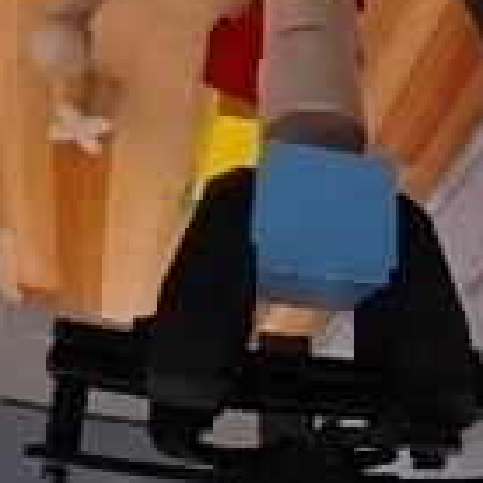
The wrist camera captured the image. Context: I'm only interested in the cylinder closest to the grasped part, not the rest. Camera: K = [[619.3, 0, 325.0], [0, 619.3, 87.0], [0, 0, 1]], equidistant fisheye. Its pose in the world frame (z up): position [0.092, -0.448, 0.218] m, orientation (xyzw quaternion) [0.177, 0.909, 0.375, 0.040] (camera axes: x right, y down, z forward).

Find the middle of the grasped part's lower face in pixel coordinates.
(315, 175)
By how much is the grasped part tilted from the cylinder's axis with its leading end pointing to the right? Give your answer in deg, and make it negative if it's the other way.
7
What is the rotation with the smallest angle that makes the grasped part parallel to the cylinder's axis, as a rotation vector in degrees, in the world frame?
[9, -10, 0]
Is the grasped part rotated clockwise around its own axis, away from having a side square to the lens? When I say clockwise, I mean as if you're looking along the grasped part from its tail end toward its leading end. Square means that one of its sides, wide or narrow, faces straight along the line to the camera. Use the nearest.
Yes
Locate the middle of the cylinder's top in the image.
(313, 146)
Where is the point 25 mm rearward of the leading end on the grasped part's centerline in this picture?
(308, 278)
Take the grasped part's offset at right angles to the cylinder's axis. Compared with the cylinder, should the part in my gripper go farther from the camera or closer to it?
It should go farther from the camera.
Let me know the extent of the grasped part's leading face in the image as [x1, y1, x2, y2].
[244, 137, 396, 206]
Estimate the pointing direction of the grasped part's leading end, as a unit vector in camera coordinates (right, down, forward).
[0.05, -0.83, 0.55]
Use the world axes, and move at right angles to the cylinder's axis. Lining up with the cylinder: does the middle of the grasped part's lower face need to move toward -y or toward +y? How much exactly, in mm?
+y, 5.1 mm
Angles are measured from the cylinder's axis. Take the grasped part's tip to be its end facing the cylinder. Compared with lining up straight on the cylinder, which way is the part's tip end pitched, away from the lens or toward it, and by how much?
Toward the lens, 12°
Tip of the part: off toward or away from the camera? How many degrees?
Toward, 12°
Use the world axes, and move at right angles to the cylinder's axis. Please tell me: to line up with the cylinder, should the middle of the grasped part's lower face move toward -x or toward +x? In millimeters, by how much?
+x, 1.8 mm
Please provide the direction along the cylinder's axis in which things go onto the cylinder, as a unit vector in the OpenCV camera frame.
[-0.06, -0.70, 0.72]
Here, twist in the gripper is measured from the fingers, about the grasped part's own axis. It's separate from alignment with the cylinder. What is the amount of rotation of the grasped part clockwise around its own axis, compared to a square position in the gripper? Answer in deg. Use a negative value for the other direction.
1
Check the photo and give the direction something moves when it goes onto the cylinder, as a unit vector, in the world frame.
[0.00, 0.00, -1.00]
